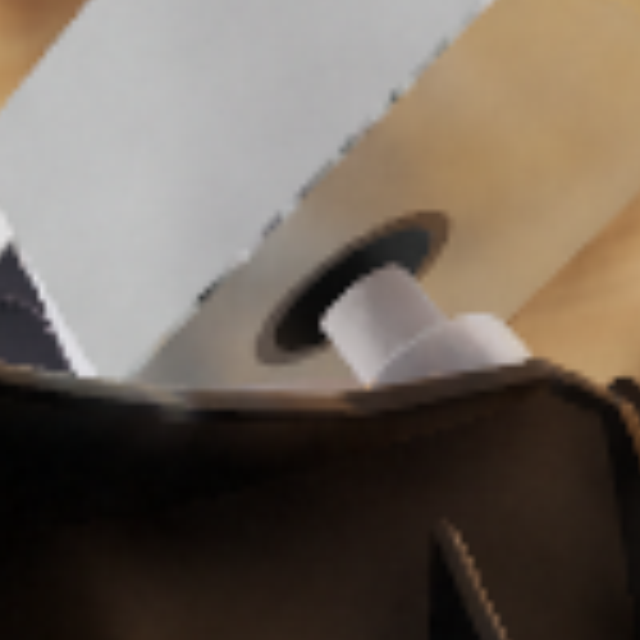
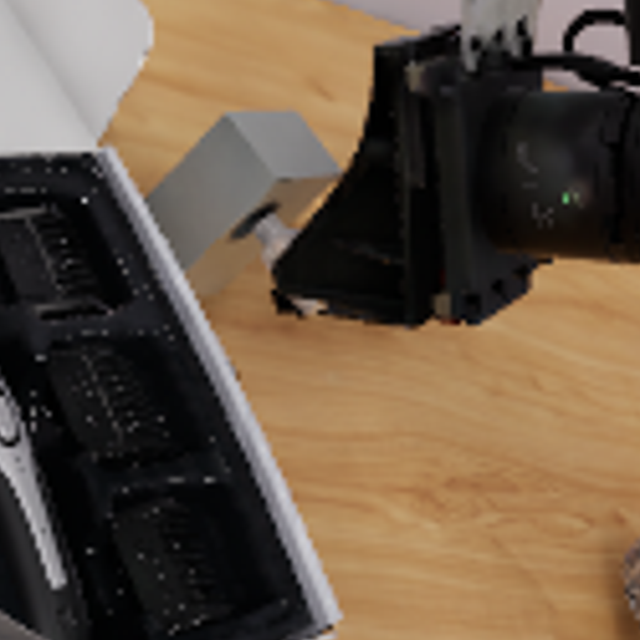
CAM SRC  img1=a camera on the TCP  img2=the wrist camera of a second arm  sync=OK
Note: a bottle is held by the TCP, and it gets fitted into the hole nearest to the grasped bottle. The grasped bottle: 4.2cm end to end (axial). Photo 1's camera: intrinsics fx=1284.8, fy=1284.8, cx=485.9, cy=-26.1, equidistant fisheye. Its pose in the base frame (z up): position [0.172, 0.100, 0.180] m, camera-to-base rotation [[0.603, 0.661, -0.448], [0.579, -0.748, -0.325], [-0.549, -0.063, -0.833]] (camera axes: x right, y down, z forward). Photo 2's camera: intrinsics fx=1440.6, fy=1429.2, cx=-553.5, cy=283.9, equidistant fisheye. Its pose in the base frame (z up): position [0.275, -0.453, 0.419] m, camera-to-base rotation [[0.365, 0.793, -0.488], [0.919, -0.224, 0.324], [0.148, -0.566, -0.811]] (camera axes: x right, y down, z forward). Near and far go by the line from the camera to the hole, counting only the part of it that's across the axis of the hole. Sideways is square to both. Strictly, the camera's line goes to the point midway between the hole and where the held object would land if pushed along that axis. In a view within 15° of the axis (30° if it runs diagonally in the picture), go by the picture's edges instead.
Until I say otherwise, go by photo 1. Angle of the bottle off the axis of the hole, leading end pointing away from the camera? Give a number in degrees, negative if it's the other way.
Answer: 3
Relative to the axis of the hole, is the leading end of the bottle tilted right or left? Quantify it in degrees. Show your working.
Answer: Leading end at [364, 299]
10 mm back along its center line: [416, 365]
If it were straight, that would be at [416, 367]
The difference has a component of 2.0 px right
At about 8.95 px/mm, that's 2.0 / 8.95 = 0.2 mm
Its rear end leans asin(0.2 / 10) = 1° that way, so its leading end points left
Answer: left, 1°
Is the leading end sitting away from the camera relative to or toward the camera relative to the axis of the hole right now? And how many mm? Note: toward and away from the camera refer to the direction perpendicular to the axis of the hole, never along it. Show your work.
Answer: Photo 1: leading end at [364, 299], hole at [354, 291]
Photo 2: leading end at [262, 222], hole at [254, 221]
Let g be the gap along the axis, d the offset away from photo 1's camera, and s the offset to the right in photo 1
s ≈ 0.4 mm
In photo 1 it looks 1.5 mm out along the axis: 0.94 g + 0.33 d = 1.5
In photo 2 it looks 2.7 mm across the axis (right is positive): -1.0 d + 0.02 s = 2.7
Solving: g = 2.5 mm, d = -2.7 mm
Answer: toward, 2.7 mm
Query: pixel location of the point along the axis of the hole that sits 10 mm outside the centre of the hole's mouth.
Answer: [404, 356]
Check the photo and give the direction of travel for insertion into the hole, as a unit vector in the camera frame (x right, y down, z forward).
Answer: [-0.60, -0.66, 0.45]
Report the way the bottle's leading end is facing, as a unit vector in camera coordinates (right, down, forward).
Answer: [-0.61, -0.62, 0.49]
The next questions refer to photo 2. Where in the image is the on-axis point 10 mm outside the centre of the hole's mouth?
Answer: [267, 240]
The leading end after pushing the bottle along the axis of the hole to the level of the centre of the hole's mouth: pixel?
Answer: [259, 217]
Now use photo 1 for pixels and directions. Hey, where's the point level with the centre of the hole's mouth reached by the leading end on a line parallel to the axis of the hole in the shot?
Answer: [352, 283]
